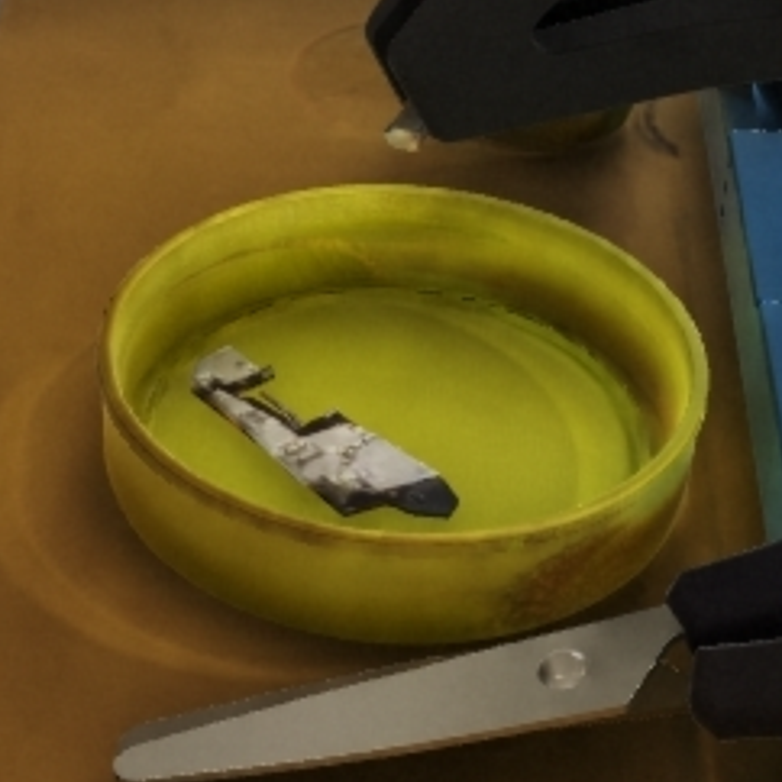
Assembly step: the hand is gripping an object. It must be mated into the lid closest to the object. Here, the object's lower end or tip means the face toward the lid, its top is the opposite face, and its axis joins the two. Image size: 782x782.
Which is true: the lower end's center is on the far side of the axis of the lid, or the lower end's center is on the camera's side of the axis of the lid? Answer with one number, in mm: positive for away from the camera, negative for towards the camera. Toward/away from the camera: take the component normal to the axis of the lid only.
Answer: -1.3
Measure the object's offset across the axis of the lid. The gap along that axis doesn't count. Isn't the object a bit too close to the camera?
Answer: Yes
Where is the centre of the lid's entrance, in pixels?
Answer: (402, 344)
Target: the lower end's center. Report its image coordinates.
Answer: (411, 136)
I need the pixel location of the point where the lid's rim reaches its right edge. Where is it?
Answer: (692, 363)
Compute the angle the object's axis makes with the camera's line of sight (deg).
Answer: 60°
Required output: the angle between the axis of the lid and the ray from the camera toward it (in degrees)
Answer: 55°
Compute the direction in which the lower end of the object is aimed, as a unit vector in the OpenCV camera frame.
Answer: [-0.05, 0.87, 0.49]
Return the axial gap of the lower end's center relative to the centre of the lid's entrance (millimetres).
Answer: 30.1 mm
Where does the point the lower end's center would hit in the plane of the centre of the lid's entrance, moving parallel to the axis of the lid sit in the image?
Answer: (397, 351)
